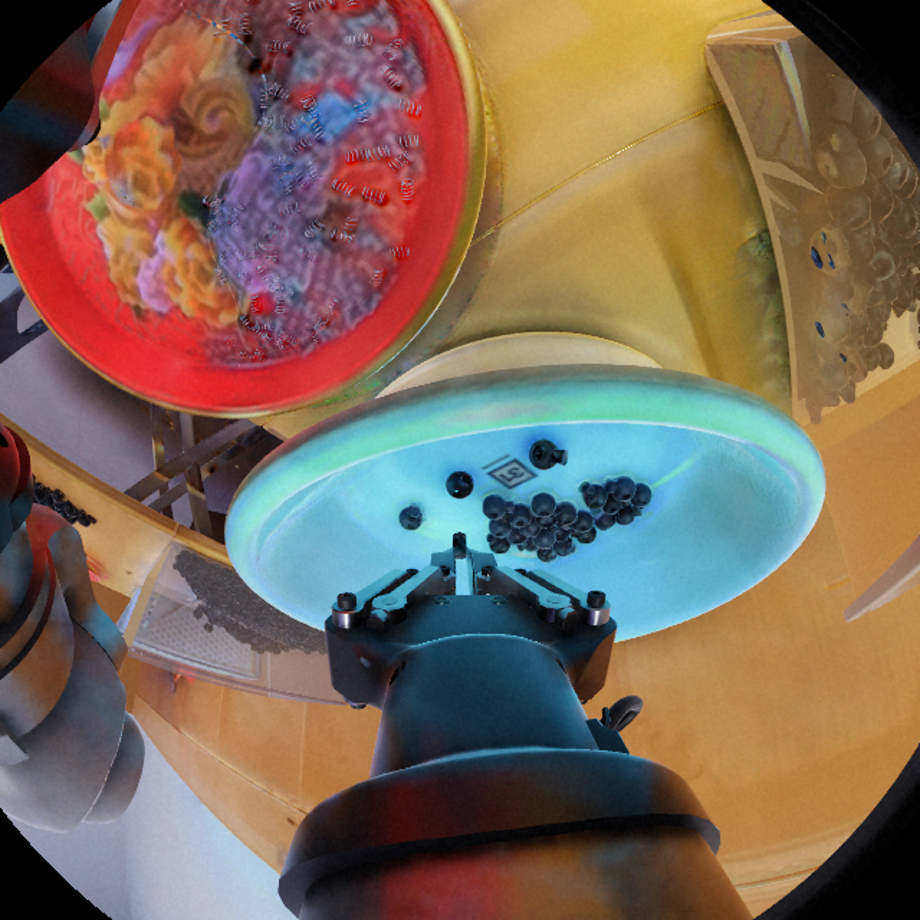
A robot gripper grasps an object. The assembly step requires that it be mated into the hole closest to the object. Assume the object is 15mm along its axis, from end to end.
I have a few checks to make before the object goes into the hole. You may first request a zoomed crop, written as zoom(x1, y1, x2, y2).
zoom(410, 460, 560, 610)
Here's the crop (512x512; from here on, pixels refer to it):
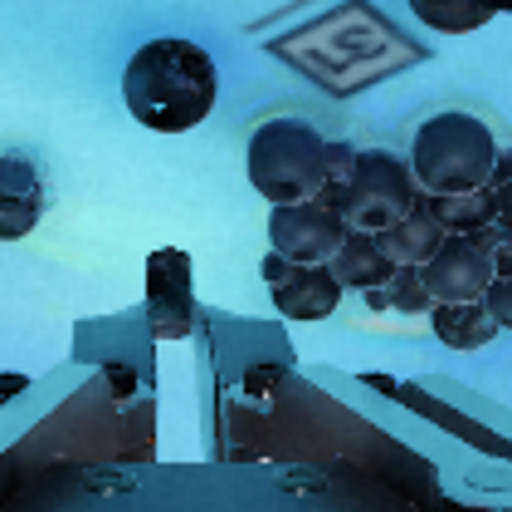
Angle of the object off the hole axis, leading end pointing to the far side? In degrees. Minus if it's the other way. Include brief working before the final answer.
If it were straight, the object would be seen about 63° from end-on
It's seen about 63° from end-on
Its rear end leans 63 - 63 = 0°
Final answer: 0
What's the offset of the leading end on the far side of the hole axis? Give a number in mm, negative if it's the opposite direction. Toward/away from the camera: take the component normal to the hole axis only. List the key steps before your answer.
Leading end at (168, 248), hole at (170, 117)
Gap along the axis ≈ 26.0 mm
Pushed straight in, it lands at (168, 121)
Its miss has a component of 4.9 px to the far side
Scale that way ≈ 2.96 px/mm
Offset = 4.9 / 2.96 = 1.7 mm
Final answer: 1.7
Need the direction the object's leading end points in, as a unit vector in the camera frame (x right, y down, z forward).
[-0.02, -0.80, 0.60]
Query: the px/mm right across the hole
5.4
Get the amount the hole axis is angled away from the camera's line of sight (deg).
57 degrees
